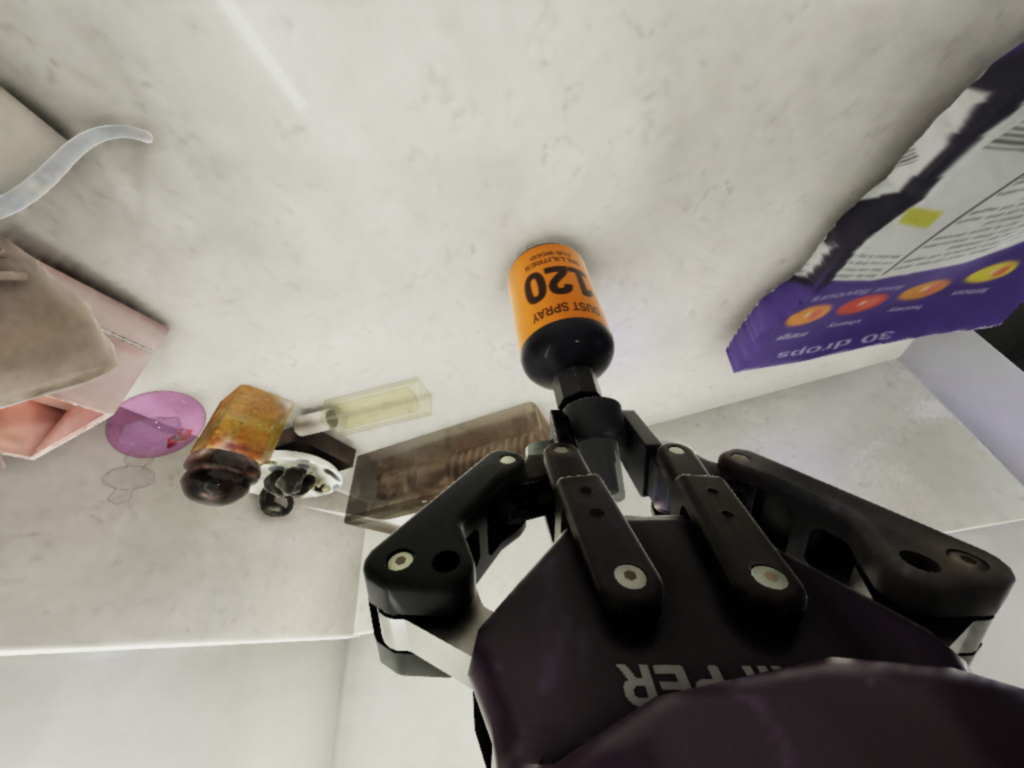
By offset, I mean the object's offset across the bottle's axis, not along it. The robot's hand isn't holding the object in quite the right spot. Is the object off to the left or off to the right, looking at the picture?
It's off to the right.

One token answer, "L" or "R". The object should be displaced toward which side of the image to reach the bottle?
L

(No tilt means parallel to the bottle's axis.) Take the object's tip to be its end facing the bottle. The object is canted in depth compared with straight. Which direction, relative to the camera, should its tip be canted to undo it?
Away from the camera

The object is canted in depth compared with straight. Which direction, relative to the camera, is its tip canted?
Toward the camera

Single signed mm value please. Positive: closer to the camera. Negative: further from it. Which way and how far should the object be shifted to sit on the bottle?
1.9

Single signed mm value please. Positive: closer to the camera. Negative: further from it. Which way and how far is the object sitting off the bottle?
-1.9

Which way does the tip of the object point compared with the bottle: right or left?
Right

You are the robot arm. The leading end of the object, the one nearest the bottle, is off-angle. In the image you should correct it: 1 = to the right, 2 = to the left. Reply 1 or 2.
2

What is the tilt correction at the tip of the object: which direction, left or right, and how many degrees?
Left, 7.2°
